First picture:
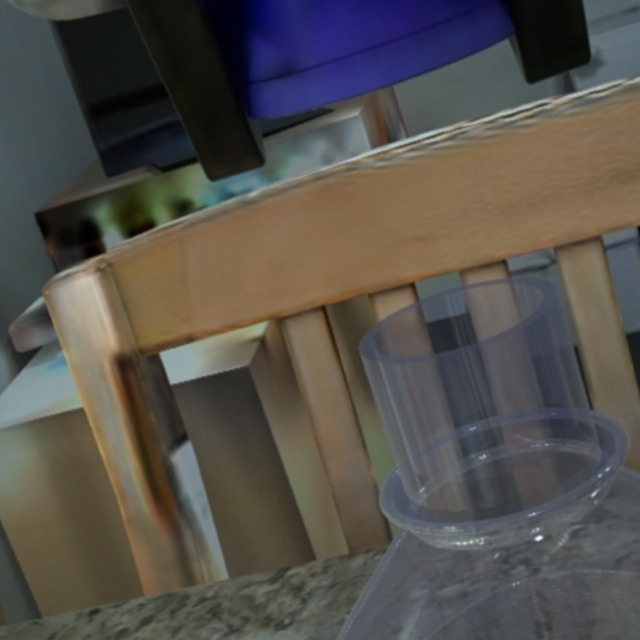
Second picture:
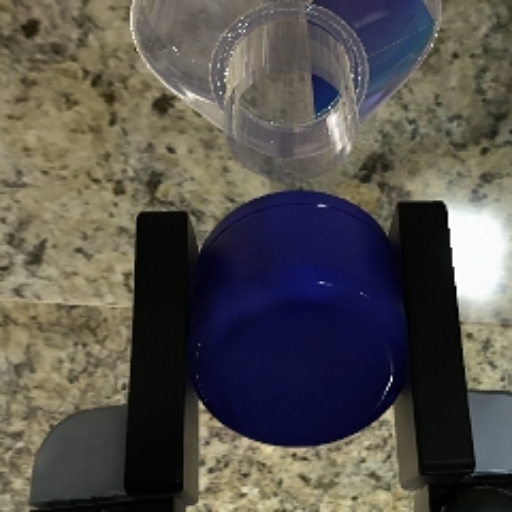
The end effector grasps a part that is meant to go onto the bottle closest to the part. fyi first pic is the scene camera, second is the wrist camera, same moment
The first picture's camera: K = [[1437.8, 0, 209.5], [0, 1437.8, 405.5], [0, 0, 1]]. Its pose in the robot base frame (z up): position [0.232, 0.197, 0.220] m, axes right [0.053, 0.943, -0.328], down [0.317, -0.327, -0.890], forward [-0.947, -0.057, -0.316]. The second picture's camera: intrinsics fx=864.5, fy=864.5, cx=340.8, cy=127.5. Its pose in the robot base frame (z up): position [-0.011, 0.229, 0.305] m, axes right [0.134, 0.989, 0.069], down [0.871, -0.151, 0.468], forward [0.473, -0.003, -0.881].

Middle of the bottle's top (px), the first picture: (456, 318)
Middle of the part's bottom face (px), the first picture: (382, 71)
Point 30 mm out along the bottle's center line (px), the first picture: (386, 85)
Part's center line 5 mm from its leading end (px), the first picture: (369, 27)
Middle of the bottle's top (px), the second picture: (291, 123)
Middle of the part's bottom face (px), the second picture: (297, 276)
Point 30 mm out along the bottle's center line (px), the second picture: (294, 214)
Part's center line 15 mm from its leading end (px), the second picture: (299, 338)
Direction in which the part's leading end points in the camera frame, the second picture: [-0.07, -0.43, 0.90]
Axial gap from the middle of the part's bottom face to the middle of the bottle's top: 33 mm
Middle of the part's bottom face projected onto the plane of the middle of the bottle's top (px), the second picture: (293, 168)
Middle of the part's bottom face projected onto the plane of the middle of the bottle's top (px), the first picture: (464, 342)
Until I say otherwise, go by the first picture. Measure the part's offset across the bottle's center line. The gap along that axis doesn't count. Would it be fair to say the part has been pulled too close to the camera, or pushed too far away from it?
pulled
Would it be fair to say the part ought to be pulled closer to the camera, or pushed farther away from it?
pushed
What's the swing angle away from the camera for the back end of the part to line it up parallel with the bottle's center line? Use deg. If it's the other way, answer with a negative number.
-2
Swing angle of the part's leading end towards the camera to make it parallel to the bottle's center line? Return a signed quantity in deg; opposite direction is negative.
-2
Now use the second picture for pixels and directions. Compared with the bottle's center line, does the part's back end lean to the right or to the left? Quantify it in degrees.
0°
